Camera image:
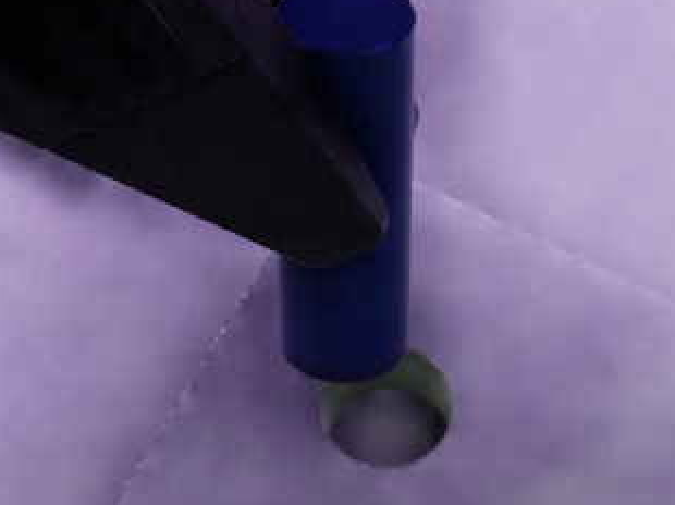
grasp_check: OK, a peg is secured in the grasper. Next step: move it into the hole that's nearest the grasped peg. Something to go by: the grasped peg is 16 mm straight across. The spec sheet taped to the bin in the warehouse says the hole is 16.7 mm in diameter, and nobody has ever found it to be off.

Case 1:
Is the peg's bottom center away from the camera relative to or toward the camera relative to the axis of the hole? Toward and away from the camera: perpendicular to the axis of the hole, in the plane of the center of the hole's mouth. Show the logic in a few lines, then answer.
Bottom at (344, 342), hole at (386, 406)
Gap along the axis ≈ 16.1 mm
Pushed straight in, it lands at (349, 394)
Its miss has a component of 14.8 px away from the camera
Scale that way ≈ 7.13 px/mm
Offset = 14.8 / 7.13 = 2.1 mm
Final answer: away
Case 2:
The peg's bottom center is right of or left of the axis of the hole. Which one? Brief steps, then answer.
Bottom at (344, 342), hole at (386, 406)
Gap along the axis ≈ 16.1 mm
Pushed straight in, it lands at (349, 394)
Its miss has a component of 36.6 px left
Scale that way ≈ 7.75 px/mm
Offset = 36.6 / 7.75 = 4.7 mm
Final answer: left
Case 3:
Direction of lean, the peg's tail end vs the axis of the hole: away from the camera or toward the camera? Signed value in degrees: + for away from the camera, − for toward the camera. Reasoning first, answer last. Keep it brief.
Bottom at (344, 342)
30 mm back along its center line: (344, 148)
If it were straight, that would be at (334, 234)
The difference has a component of 95.4 px away from the camera
At about 7.7 px/mm, that's 95.4 / 7.7 = 12.4 mm
Its tail end leans asin(12.4 / 30) = 24° that way, so its bottom points toward the camera
Final answer: 24
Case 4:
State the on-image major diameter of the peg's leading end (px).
130 px
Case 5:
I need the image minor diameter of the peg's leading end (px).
85 px
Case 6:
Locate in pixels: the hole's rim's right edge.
(452, 401)
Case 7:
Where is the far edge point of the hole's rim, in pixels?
(382, 346)
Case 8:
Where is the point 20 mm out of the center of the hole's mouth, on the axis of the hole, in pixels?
(382, 342)
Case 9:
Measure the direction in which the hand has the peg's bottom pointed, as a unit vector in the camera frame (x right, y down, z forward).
[-0.02, 0.76, 0.65]
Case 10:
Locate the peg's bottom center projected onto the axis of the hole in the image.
(383, 355)
